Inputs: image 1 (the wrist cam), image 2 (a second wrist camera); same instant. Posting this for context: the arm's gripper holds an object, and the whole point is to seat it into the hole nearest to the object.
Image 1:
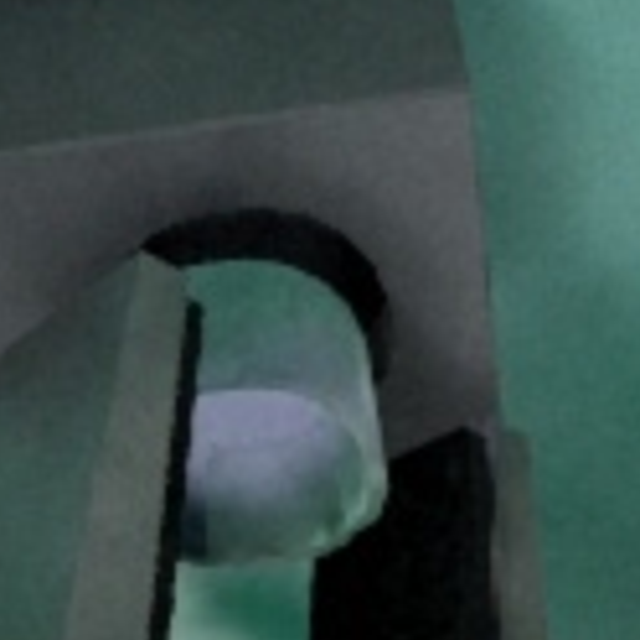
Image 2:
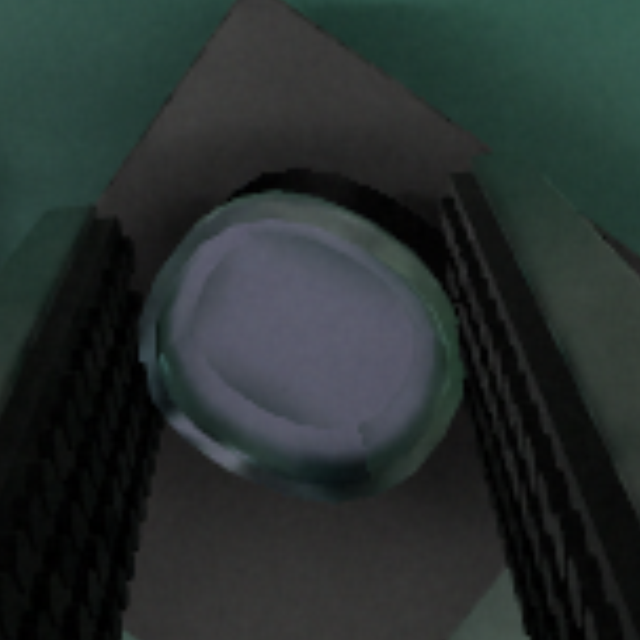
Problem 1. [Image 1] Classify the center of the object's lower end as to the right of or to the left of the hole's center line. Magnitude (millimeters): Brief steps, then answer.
Leading end at [238, 357], hole at [254, 328]
Gap along the axis ≈ 4.1 mm
Pushed straight in, it lands at [237, 323]
Its miss has a component of 16.9 px to the left
Scale that way ≈ 10.91 px/mm
Offset = 16.9 / 10.91 = 1.5 mm
=> Left, 1.5 mm
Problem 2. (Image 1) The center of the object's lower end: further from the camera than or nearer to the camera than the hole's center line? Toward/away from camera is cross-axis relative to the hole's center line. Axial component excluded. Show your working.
Leading end at [238, 357], hole at [254, 328]
Gap along the axis ≈ 4.1 mm
Pushed straight in, it lands at [237, 323]
Its miss has a component of 5.8 px nearer to the camera
Scale that way ≈ 7.65 px/mm
Offset = 5.8 / 7.65 = 0.8 mm
=> Nearer
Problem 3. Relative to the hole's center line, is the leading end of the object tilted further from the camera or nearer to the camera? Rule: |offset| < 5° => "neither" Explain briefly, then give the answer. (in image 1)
If it were straight, the object would be seen about 48° from end-on
It's seen about 51° from end-on
Its rear end leans 51 - 48 = 3° further from the camera, so its leading end points nearer to the camera
=> neither
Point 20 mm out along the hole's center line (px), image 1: [259, 512]
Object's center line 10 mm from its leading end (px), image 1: [243, 451]
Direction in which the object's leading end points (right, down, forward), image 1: [-0.04, -0.66, 0.75]
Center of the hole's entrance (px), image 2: [326, 315]
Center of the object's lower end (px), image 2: [304, 328]
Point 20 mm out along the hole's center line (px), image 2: [307, 353]
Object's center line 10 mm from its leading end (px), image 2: [302, 349]
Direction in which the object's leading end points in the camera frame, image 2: [0.02, -0.07, 1.00]
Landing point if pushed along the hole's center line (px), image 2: [308, 321]
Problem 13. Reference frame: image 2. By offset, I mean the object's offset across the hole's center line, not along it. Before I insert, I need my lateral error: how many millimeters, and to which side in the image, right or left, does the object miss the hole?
1.6 mm, left
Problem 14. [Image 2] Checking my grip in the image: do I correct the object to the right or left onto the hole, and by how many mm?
Right, 1.6 mm
